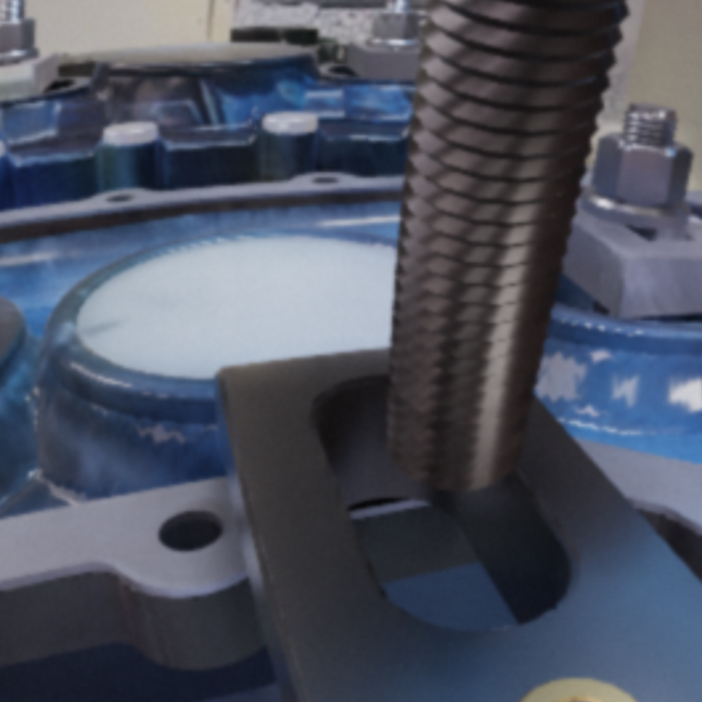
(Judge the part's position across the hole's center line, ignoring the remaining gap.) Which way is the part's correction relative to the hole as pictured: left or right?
Left

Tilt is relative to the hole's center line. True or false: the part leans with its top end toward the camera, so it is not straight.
True

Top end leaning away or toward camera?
toward

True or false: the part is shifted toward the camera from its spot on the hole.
False

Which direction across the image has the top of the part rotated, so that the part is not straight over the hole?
Right

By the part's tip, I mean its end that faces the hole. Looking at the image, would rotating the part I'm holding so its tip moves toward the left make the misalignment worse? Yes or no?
Yes
